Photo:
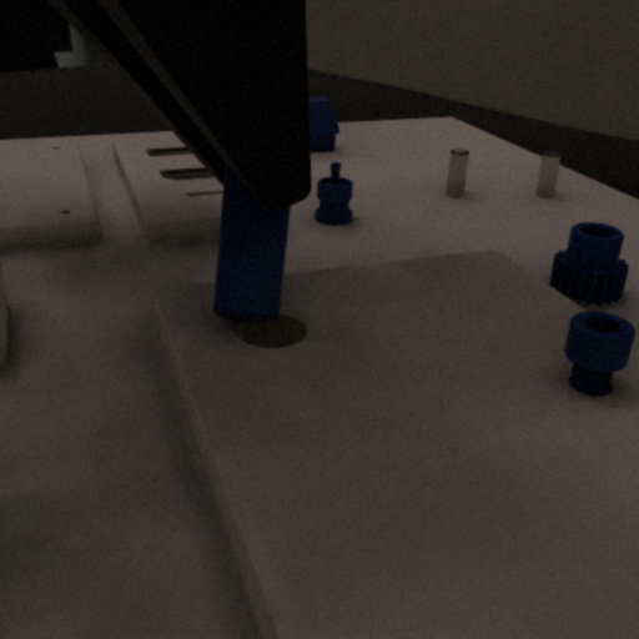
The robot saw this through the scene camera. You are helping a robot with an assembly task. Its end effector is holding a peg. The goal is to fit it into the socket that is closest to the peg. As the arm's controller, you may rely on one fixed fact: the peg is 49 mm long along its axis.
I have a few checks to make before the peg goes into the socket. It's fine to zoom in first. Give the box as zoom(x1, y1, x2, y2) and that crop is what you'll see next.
zoom(160, 190, 350, 380)
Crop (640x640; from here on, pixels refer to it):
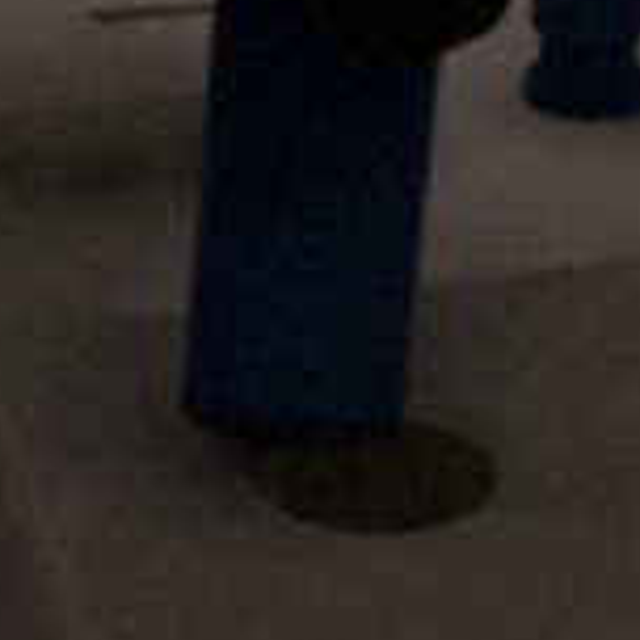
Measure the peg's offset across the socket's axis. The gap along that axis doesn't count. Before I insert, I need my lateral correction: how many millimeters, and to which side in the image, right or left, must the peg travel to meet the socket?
6.3 mm, right
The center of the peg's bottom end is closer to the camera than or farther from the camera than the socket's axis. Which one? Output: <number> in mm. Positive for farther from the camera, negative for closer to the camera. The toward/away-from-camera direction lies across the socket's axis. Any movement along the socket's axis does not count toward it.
3.0
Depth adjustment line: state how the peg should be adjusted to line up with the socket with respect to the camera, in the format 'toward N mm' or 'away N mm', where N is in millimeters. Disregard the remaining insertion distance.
toward 3.0 mm
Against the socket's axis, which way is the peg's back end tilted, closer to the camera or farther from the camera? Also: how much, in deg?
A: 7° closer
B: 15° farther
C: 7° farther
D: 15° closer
B
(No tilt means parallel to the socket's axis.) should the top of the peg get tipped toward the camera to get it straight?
yes
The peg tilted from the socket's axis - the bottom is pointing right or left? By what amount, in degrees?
6° left
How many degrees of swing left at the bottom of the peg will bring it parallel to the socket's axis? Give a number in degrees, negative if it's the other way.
-6
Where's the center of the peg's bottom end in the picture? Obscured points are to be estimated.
[291, 425]
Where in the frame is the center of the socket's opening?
[379, 473]
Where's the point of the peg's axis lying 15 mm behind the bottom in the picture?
[310, 218]
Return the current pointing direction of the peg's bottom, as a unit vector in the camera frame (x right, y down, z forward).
[-0.11, 0.97, 0.20]
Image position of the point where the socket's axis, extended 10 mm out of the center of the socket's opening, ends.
[379, 346]
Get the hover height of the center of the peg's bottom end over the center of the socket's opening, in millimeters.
2.4
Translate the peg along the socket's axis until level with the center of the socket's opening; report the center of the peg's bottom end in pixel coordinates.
[291, 455]
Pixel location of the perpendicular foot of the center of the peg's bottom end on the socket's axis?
[379, 443]
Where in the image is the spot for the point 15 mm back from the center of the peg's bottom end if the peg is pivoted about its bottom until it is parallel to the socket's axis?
[287, 231]
